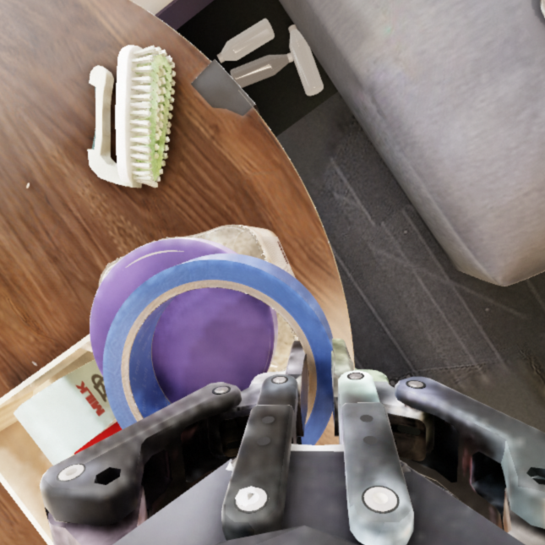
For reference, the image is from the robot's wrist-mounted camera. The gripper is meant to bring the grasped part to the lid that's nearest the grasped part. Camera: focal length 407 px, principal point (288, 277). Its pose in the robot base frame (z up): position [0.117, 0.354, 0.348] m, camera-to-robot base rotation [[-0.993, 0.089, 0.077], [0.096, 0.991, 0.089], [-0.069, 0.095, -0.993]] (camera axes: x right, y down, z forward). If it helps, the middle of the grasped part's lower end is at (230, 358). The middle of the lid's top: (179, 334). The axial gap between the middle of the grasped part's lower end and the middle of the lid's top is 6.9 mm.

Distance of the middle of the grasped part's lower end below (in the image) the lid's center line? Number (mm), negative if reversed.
9

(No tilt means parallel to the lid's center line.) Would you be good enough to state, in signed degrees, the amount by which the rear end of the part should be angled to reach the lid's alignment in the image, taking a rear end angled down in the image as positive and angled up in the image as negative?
-4°

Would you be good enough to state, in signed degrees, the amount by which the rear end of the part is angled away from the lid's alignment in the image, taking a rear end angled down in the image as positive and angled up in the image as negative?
+4°

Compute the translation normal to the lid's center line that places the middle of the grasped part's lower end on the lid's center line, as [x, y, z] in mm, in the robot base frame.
[25.2, -11.5, 0.0]

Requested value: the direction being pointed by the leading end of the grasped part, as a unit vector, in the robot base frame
[-0.02, -0.06, -1.00]

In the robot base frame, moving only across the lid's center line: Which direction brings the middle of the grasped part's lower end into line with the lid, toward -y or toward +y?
-y

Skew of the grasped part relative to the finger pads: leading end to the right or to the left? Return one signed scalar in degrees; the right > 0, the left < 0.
0

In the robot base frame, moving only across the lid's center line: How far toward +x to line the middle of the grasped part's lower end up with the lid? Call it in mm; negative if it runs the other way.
25

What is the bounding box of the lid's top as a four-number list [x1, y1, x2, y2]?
[88, 239, 273, 426]

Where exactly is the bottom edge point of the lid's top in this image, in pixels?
(182, 426)

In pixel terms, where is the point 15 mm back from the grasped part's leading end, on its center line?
(222, 370)

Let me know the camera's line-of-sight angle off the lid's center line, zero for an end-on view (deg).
23

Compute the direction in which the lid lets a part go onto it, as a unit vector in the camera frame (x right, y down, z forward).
[0.07, -0.10, 0.99]

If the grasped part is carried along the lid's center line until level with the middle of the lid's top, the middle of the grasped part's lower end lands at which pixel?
(233, 353)

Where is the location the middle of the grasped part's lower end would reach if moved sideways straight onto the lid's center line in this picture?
(174, 338)

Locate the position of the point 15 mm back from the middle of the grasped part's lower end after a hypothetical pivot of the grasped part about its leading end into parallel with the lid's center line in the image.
(222, 368)
